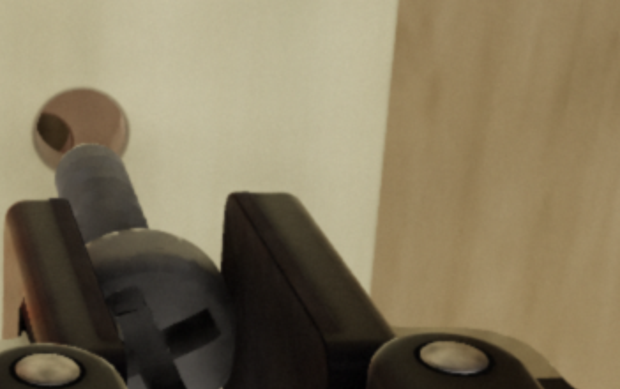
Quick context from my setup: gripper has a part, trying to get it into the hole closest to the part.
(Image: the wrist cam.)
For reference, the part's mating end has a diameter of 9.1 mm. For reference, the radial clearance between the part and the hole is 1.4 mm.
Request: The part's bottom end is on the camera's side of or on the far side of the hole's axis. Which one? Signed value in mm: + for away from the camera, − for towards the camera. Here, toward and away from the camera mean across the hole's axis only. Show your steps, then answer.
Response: Leading end at (85, 163), hole at (80, 133)
Gap along the axis ≈ 11.3 mm
Pushed straight in, it lands at (80, 135)
Its miss has a component of 1.9 px away from the camera
Scale that way ≈ 6.97 px/mm
Offset = 1.9 / 6.97 = 0.3 mm
Answer: 0.3
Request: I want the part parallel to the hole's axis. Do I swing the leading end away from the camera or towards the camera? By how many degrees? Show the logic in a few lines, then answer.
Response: Leading end at (85, 163)
50 mm back along its center line: (148, 350)
If it were straight, that would be at (116, 330)
The difference has a component of 24.9 px away from the camera
At about 9.02 px/mm, that's 24.9 / 9.02 = 2.8 mm
Its tail end leans asin(2.8 / 50) = 3° that way, so its leading end points towards the camera
Answer: away, 3°
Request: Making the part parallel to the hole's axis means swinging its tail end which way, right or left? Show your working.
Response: Leading end at (85, 163)
50 mm back along its center line: (148, 350)
If it were straight, that would be at (116, 330)
The difference has a component of 28.0 px right
At about 10.02 px/mm, that's 28.0 / 10.02 = 2.8 mm
Its tail end leans asin(2.8 / 50) = 3° that way, so its leading end points left
Answer: left
